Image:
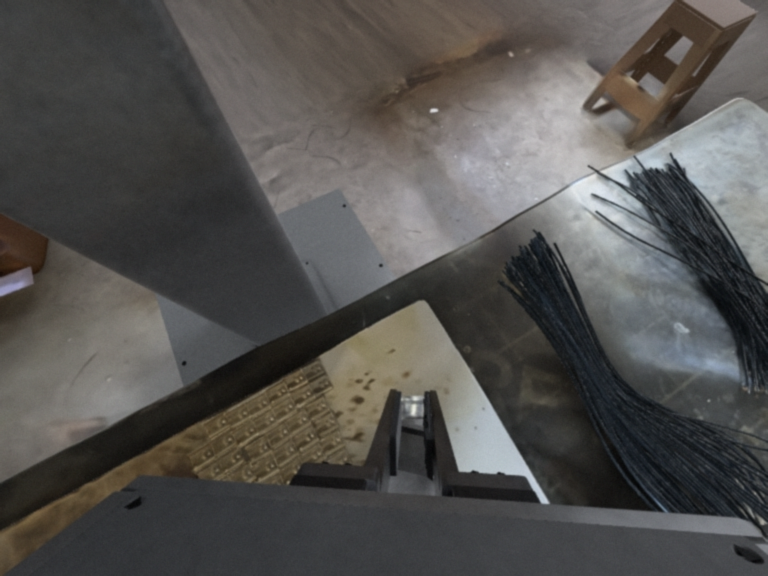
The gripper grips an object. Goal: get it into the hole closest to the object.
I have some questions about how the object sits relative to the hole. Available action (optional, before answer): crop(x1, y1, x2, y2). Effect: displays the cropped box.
crop(360, 390, 460, 490)
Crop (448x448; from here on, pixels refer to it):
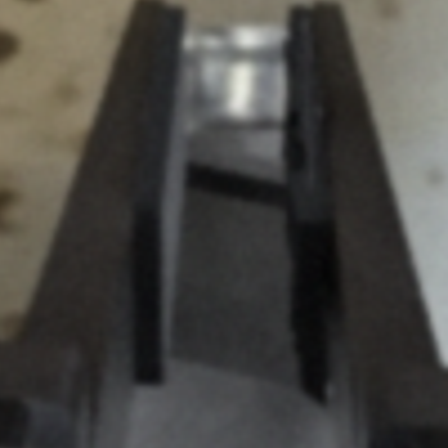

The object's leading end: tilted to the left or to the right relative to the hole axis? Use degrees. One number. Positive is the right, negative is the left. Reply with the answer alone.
10

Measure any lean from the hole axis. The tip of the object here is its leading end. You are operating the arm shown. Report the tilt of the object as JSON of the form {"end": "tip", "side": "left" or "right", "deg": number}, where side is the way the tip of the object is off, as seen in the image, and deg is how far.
{"end": "tip", "side": "right", "deg": 10}

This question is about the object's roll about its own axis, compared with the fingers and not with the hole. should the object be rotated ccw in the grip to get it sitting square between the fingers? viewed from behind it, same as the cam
no

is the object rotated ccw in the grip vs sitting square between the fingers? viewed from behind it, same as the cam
yes

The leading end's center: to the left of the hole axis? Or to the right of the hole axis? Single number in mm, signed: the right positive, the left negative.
-0.1

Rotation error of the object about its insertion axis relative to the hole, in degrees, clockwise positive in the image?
-9

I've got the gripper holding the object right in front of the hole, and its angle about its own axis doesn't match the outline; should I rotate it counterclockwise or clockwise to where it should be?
Rotate it 9° clockwise.

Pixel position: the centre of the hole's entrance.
(228, 183)

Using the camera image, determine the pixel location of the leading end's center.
(238, 125)

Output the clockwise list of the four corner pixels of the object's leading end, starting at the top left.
(176, 118), (294, 115), (300, 133), (179, 137)

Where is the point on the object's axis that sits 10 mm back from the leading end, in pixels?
(237, 53)

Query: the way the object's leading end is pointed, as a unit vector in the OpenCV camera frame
[0.01, 1.00, 0.09]

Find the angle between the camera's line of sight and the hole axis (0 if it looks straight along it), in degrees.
61

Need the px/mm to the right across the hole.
7.7

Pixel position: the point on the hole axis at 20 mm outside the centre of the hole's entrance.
(254, 39)

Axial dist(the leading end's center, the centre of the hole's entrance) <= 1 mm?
no

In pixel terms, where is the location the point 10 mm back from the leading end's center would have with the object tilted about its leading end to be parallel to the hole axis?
(251, 53)

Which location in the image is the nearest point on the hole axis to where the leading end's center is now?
(238, 126)

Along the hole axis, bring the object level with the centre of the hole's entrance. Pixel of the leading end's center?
(227, 182)

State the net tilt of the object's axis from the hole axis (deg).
10
